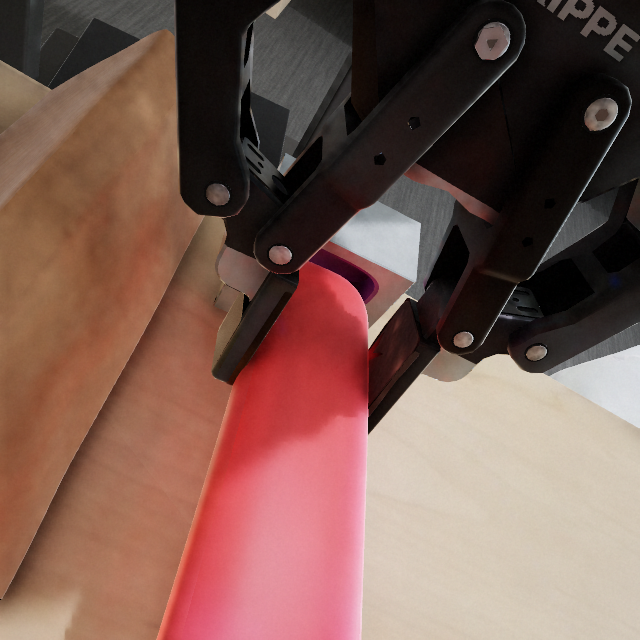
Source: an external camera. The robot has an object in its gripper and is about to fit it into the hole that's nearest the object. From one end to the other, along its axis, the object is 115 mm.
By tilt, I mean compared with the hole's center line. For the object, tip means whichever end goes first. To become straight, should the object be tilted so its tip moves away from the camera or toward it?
It should be tilted so its tip moves toward the camera.
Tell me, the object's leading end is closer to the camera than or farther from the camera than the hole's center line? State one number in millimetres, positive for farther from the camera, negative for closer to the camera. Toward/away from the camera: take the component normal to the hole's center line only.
-0.7
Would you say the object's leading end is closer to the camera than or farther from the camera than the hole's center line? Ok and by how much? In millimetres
closer, 0.7 mm
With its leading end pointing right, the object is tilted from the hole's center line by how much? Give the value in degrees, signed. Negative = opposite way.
-3
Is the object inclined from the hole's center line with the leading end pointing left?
yes
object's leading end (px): (316, 276)
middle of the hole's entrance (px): (322, 274)
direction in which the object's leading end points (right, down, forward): [0.10, -0.73, 0.67]
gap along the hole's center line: 2.4 mm
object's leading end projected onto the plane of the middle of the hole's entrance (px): (317, 271)
